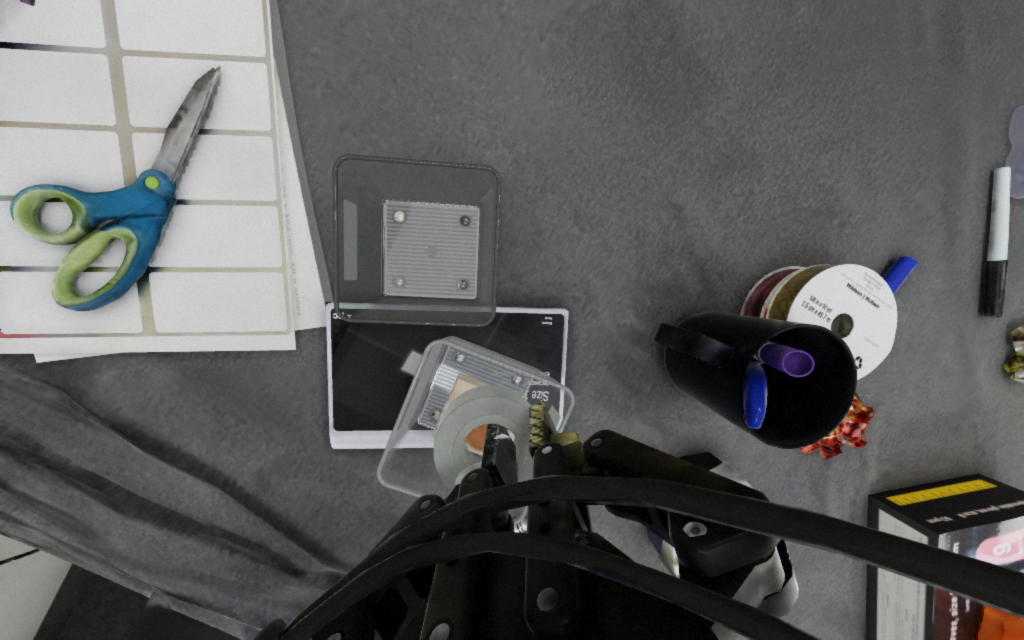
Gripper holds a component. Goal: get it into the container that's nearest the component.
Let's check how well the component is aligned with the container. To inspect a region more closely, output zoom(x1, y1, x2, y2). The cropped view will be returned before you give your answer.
zoom(270, 190, 720, 640)
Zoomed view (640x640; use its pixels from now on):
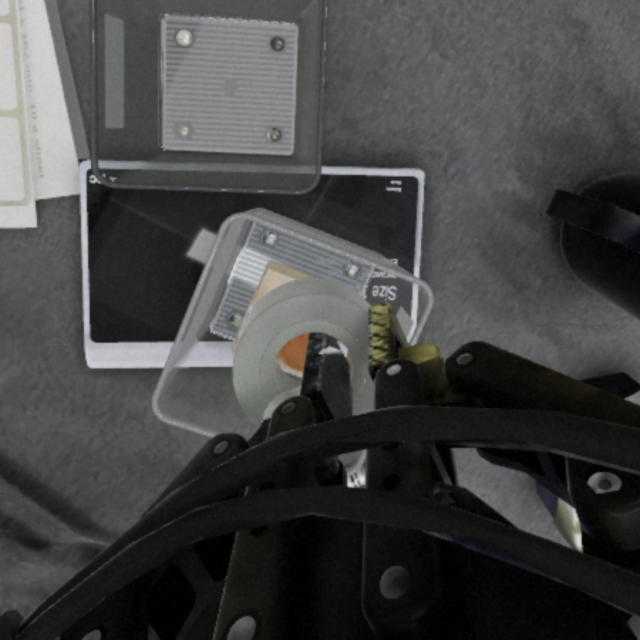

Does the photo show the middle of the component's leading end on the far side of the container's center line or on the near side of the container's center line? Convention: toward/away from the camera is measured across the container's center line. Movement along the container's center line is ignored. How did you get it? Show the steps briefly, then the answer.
Leading end at (311, 348), container at (294, 351)
Gap along the axis ≈ 32.7 mm
Pushed straight in, it lands at (309, 315)
Its miss has a component of 35.6 px to the near side
Scale that way ≈ 2.18 px/mm
Offset = 35.6 / 2.18 = 16.3 mm
So: near side
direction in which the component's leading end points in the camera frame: [-0.09, -0.10, 0.99]
